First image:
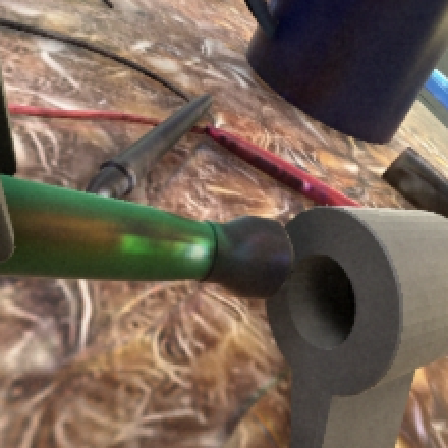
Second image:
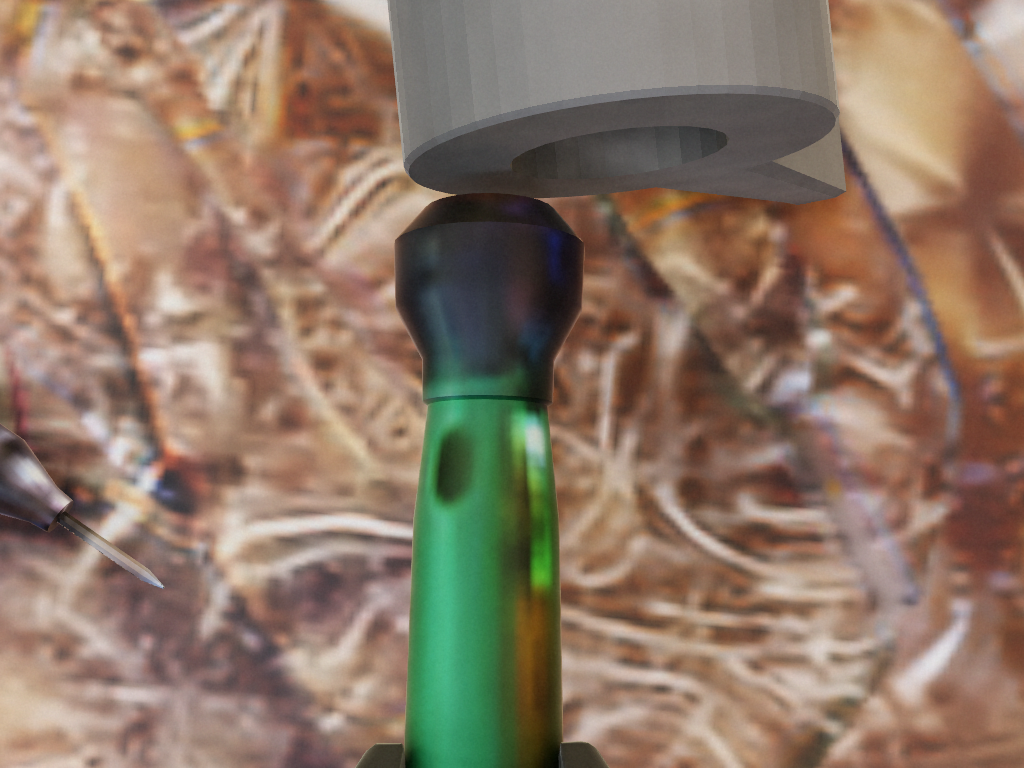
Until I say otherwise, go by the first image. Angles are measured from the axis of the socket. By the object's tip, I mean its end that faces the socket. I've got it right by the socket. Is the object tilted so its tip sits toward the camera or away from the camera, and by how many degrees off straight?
Tip away from the camera, 2°
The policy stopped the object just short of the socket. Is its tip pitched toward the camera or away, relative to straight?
Its tip is pitched away from the camera.
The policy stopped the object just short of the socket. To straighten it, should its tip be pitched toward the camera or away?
Its tip should be pitched toward the camera.
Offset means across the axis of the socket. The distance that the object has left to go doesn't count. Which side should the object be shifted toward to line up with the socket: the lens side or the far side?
the lens side
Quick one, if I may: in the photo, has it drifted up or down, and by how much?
Up, 10.8 mm
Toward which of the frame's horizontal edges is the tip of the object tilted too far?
Toward the bottom edge
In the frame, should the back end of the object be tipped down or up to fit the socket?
down
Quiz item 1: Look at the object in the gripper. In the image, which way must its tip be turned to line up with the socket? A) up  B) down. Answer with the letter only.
A
